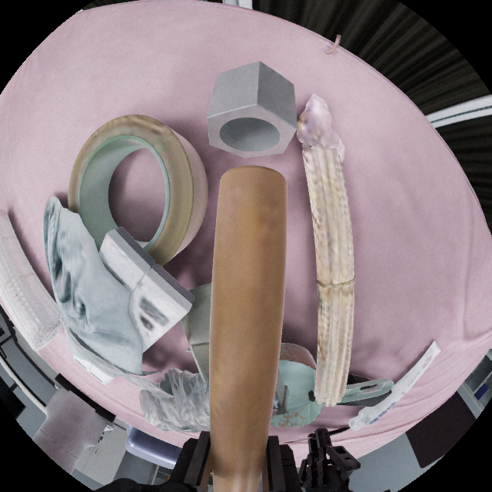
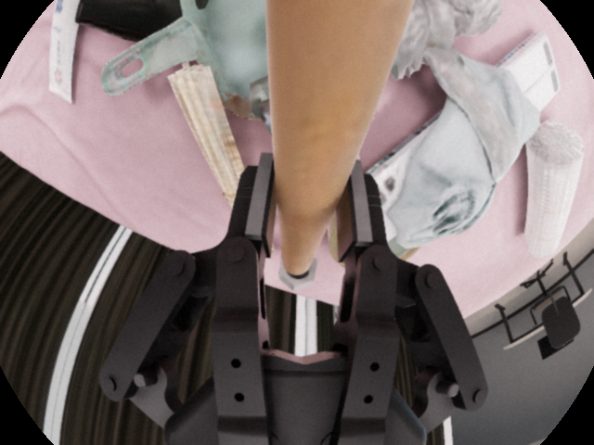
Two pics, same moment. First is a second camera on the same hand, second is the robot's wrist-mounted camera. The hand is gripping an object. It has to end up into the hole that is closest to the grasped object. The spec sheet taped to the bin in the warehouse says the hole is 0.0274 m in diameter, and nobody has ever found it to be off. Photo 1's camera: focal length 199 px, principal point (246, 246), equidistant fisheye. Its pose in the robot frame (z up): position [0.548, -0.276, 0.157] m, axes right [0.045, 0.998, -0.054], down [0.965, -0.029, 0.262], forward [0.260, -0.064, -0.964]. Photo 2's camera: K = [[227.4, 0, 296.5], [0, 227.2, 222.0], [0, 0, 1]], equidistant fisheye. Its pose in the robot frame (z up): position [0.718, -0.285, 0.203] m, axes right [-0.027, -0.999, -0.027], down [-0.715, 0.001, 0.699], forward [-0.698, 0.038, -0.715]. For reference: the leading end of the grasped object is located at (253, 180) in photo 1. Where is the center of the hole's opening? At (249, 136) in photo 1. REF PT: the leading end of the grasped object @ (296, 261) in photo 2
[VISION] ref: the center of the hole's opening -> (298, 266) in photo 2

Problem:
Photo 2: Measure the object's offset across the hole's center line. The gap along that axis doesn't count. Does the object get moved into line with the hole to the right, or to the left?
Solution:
right
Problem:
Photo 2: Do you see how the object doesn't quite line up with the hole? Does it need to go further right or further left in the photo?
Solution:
It needs to go further right.
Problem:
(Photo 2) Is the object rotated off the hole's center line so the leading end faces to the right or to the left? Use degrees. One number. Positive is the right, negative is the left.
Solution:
0
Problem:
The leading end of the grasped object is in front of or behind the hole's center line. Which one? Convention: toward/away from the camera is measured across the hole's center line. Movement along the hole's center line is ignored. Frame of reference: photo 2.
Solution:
in front
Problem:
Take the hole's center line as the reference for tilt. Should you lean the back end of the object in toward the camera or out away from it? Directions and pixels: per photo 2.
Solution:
away
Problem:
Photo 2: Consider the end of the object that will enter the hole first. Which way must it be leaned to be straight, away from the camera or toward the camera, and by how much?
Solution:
Toward the camera, 3°
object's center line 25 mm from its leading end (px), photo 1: (250, 241)
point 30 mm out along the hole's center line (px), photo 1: (244, 197)
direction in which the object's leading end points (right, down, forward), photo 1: [0.05, -0.99, 0.13]
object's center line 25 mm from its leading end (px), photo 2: (297, 255)
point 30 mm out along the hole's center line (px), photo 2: (300, 258)
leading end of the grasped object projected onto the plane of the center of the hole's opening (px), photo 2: (295, 267)
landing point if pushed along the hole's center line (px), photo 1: (256, 134)
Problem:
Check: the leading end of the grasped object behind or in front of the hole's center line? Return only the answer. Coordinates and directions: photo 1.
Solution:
in front
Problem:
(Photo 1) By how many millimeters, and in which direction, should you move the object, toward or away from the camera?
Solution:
2 mm away from the camera
